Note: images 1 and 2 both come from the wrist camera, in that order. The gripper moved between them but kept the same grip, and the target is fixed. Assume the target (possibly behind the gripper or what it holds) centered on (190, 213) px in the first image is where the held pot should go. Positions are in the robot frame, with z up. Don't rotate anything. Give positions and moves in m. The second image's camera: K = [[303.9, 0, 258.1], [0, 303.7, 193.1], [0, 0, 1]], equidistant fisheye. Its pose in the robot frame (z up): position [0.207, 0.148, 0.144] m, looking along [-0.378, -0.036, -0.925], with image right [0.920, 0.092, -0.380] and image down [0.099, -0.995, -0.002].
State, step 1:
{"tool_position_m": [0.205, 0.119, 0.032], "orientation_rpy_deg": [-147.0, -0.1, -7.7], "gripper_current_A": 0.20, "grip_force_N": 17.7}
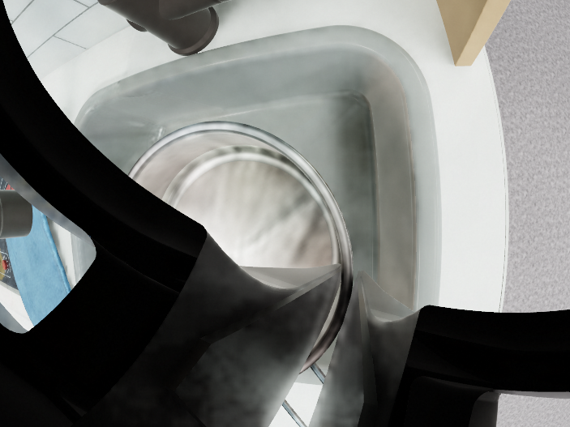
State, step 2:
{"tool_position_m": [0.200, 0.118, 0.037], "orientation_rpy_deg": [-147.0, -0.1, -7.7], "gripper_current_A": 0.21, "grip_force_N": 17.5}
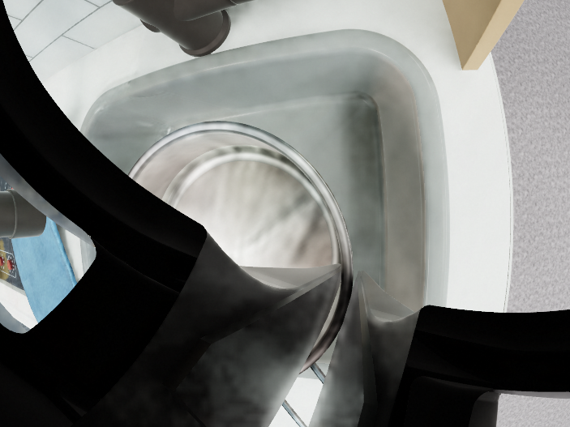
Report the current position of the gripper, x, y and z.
[0.200, 0.118, 0.037]

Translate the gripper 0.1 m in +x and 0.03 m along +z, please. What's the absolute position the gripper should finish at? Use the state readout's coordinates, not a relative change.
[0.300, 0.118, 0.067]
